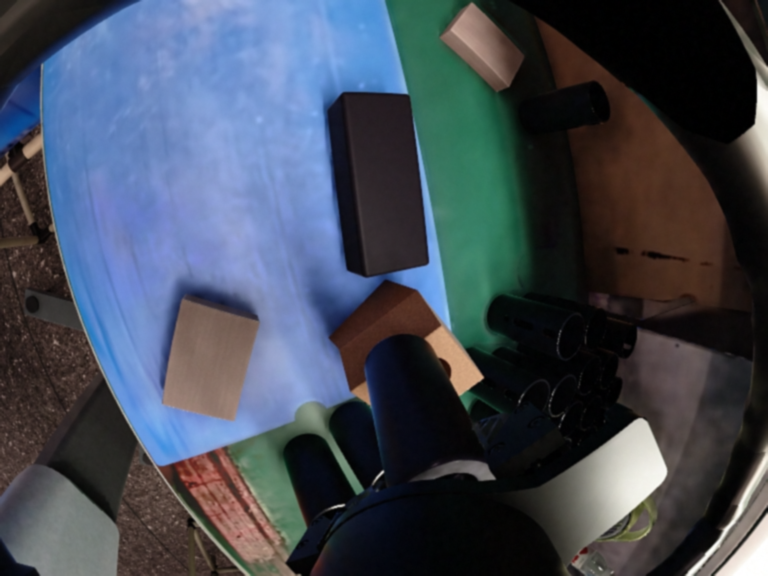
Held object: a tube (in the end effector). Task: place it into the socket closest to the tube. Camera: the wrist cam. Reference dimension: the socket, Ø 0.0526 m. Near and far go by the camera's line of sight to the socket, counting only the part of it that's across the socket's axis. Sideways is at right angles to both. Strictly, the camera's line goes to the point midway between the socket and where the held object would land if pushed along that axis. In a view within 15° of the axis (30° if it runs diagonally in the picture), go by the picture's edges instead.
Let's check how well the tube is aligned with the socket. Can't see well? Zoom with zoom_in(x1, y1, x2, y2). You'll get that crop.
zoom_in(230, 220, 520, 510)
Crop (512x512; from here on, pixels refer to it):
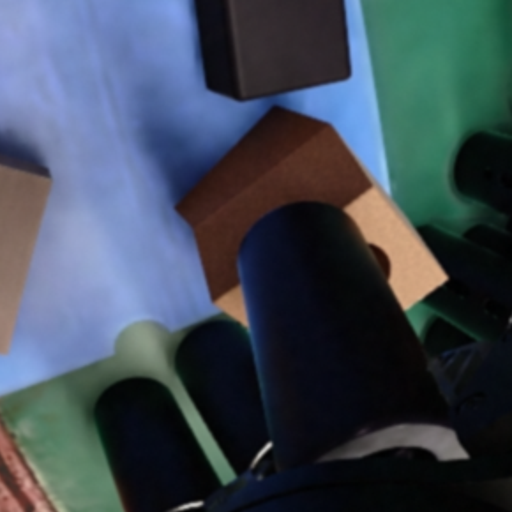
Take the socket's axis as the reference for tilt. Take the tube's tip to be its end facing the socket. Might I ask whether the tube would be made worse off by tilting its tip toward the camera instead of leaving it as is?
No
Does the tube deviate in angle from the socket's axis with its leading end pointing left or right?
right
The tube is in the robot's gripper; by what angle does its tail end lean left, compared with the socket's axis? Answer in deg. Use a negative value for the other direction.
+3
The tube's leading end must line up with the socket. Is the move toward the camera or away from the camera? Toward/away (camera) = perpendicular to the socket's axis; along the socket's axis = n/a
away
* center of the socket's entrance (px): (337, 285)
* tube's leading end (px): (301, 256)
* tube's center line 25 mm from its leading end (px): (314, 293)
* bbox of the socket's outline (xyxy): [280, 241, 390, 324]
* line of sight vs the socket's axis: 51°
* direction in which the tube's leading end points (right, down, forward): [-0.15, -0.35, 0.92]
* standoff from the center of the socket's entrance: 5.5 mm
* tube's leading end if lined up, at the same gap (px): (341, 294)
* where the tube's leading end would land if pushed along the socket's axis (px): (297, 247)
